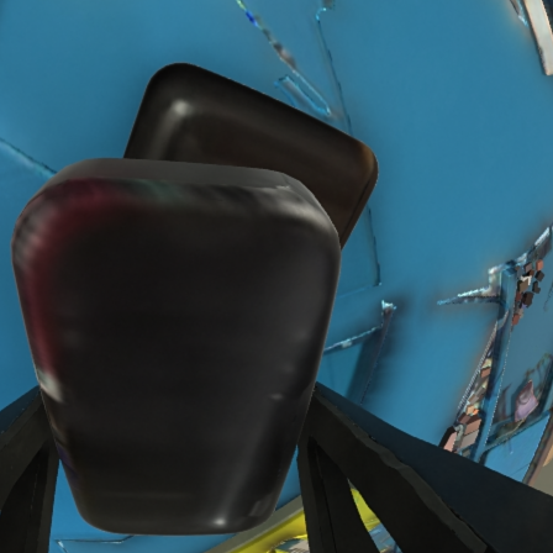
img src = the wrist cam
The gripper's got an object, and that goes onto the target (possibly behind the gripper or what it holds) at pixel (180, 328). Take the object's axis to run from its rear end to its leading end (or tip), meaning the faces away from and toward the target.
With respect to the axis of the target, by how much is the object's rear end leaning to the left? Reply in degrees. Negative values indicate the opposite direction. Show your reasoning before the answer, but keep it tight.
Leading end at (185, 394)
10 mm back along its center line: (186, 425)
If it were straight, that would be at (185, 422)
The difference has a component of 0.8 px to the right
At about 4.31 px/mm, that's 0.8 / 4.31 = 0.2 mm
Its rear end leans asin(0.2 / 10) = 1° that way, so its leading end points to the left
So: -1

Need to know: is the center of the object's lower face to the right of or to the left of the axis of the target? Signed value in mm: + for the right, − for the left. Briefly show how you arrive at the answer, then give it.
Leading end at (185, 394), target at (180, 328)
Gap along the axis ≈ 20.0 mm
Pushed straight on, it lands at (185, 350)
Its miss has a component of 4.1 px to the right
Scale that way ≈ 3.47 px/mm
Offset = 4.1 / 3.47 = 1.2 mm
So: 1.2

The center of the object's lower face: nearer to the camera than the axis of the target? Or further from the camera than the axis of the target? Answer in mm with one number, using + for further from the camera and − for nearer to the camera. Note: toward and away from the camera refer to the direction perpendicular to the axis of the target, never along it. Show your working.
Leading end at (185, 394), target at (180, 328)
Gap along the axis ≈ 20.0 mm
Pushed straight on, it lands at (185, 350)
Its miss has a component of 21.7 px further from the camera
Scale that way ≈ 2.89 px/mm
Offset = 21.7 / 2.89 = 7.5 mm
So: 7.5

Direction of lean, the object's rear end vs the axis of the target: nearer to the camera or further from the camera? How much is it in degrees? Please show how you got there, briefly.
Leading end at (185, 394)
10 mm back along its center line: (186, 425)
If it were straight, that would be at (185, 422)
The difference has a component of 4.1 px further from the camera
At about 2.97 px/mm, that's 4.1 / 2.97 = 1.4 mm
Its rear end leans asin(1.4 / 10) = 8° that way, so its leading end points nearer to the camera
So: further, 8 degrees

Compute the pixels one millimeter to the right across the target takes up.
3.5

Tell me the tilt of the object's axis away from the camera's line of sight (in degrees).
49 degrees
